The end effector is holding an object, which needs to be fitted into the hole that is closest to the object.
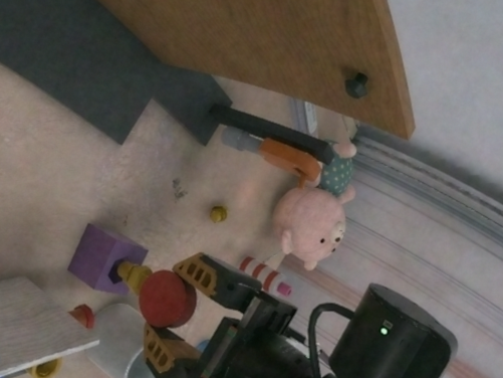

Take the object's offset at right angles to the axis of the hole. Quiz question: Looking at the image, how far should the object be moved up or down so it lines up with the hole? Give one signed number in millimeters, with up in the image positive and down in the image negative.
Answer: -3.2 mm
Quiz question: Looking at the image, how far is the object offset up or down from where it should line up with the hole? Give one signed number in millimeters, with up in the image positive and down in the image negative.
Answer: +3.2 mm
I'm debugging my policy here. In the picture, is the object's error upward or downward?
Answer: Upward
